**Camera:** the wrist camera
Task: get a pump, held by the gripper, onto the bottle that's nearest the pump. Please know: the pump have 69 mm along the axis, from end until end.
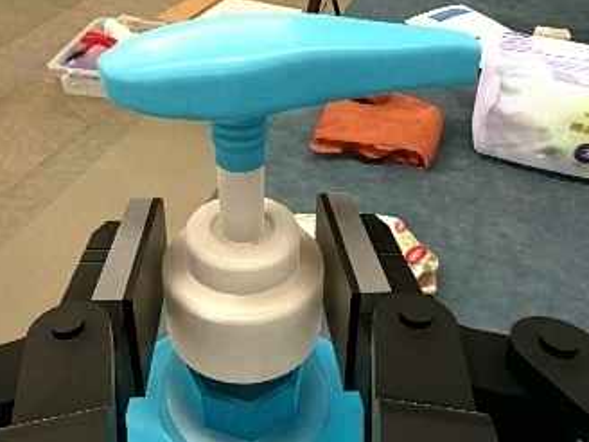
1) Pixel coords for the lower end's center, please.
[244, 316]
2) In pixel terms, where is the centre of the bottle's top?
[243, 347]
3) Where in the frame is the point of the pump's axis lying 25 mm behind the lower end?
[242, 232]
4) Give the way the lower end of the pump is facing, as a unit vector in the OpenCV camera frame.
[0.02, 0.86, 0.51]
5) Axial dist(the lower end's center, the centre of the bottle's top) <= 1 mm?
No
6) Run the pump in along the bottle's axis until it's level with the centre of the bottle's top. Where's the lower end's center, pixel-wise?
[244, 338]
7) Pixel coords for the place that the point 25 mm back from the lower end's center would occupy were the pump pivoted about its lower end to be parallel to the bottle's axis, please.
[242, 243]
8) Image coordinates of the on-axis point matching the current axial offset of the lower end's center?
[243, 325]
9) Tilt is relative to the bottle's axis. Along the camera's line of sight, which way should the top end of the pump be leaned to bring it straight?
Toward the camera
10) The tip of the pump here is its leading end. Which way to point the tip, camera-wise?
Away from the camera.
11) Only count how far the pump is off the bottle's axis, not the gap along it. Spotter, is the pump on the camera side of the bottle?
No
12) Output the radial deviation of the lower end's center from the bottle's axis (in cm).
0.2
